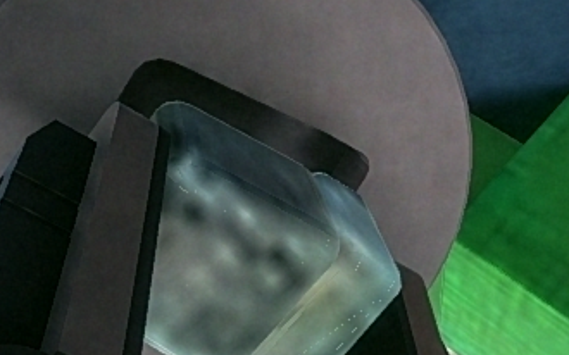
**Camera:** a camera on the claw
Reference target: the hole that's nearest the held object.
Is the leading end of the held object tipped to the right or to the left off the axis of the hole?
right
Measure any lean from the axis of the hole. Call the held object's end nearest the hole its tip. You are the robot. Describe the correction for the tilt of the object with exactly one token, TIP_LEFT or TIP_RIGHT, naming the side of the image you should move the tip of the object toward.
TIP_LEFT
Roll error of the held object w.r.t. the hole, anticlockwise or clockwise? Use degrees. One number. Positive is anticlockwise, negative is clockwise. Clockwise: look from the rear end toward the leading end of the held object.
-4
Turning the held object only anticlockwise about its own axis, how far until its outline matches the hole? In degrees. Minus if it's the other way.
+4
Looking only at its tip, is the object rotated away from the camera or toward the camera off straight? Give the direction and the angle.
Toward the camera, 6°
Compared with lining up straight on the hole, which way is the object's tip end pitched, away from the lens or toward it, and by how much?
Toward the lens, 6°
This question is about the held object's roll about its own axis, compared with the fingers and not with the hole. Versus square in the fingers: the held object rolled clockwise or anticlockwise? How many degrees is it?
clockwise, 1 degree
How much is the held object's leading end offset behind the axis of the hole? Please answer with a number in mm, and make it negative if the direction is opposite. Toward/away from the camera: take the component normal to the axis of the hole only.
+0.2
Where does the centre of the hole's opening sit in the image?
[213, 189]
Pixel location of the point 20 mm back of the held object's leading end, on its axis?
[239, 294]
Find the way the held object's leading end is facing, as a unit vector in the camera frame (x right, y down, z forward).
[-0.12, -0.41, 0.90]
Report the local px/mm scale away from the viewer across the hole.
6.4
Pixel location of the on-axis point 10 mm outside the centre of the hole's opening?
[221, 217]
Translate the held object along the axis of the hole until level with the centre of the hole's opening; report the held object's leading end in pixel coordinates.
[215, 190]
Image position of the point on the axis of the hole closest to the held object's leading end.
[218, 207]
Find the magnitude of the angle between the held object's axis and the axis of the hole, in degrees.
6 degrees
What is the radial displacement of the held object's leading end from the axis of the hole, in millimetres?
0.2 mm
